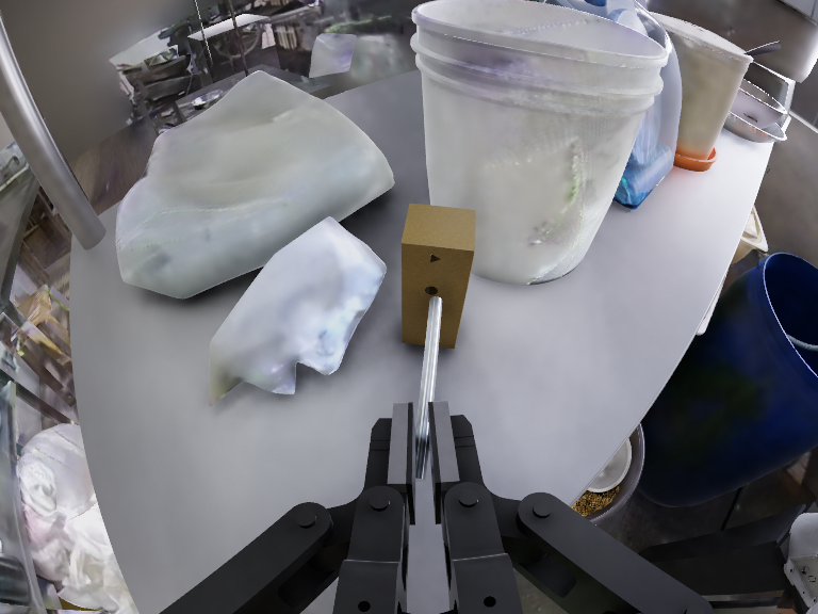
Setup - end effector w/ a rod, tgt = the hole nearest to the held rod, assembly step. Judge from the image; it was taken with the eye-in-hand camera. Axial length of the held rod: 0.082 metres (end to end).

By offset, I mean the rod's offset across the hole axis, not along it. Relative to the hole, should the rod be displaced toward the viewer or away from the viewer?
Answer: Away from the viewer
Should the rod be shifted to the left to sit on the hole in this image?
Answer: Yes
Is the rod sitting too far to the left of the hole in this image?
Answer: No
